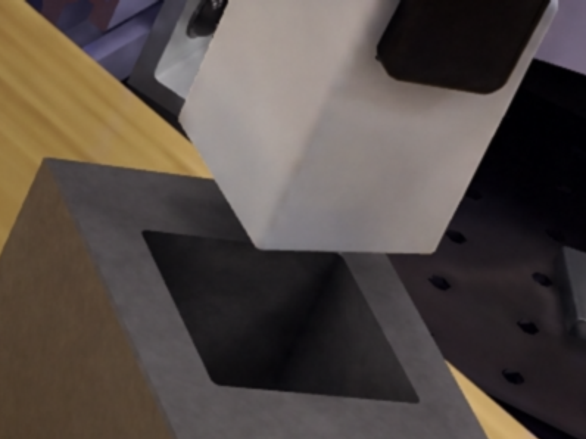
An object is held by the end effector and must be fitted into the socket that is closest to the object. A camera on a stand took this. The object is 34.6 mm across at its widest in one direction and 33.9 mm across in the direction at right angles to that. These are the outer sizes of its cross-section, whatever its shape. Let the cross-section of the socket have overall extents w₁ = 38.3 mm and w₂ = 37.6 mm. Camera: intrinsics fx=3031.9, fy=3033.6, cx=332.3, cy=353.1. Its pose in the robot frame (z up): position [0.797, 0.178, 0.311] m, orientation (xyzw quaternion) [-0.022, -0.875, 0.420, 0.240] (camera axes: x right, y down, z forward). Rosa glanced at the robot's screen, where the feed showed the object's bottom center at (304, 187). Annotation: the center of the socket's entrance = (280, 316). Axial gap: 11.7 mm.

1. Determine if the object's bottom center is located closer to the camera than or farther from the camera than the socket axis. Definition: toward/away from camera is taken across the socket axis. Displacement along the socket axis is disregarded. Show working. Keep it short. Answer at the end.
Bottom at (304, 187), socket at (280, 316)
Gap along the axis ≈ 11.7 mm
Pushed straight in, it lands at (276, 242)
Its miss has a component of 64.4 px farther from the camera
Scale that way ≈ 3.2 px/mm
Offset = 64.4 / 3.2 = 20.1 mm
Final answer: farther
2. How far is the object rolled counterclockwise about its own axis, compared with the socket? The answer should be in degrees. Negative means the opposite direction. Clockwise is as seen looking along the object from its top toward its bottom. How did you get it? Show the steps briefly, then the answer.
Across its bottom, its midline runs from (214, 183) to (391, 190)
Matched to the socket, that would run from (211, 178) to (395, 195)
So it's rolled about 5° counterclockwise
Final answer: +5
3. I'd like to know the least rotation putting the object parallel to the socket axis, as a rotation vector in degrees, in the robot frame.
[1, -2, 0]
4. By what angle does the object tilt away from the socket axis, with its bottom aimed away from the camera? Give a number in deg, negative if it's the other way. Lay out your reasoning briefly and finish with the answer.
If it were straight, the object would be seen about 60° from end-on
It's seen about 59° from end-on
Its top leans 60 - 59 = 1° closer to the camera, so its bottom points farther from the camera
Final answer: +1
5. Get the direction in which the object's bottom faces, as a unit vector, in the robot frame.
[-0.04, -0.01, -1.00]
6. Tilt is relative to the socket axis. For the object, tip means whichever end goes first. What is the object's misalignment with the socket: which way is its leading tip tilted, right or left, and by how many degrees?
Right, 2 degrees
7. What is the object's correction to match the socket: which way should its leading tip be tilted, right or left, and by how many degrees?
Left, 2 degrees
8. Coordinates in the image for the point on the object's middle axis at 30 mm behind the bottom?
(373, 39)
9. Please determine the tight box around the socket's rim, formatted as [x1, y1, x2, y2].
[139, 229, 422, 404]
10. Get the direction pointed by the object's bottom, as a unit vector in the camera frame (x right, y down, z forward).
[-0.37, 0.75, 0.56]
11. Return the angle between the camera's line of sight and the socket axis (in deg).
58°
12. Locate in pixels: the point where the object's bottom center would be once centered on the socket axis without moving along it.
(309, 260)
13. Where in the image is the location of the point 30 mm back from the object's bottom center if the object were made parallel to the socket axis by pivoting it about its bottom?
(380, 40)
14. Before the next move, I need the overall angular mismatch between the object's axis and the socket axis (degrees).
2°
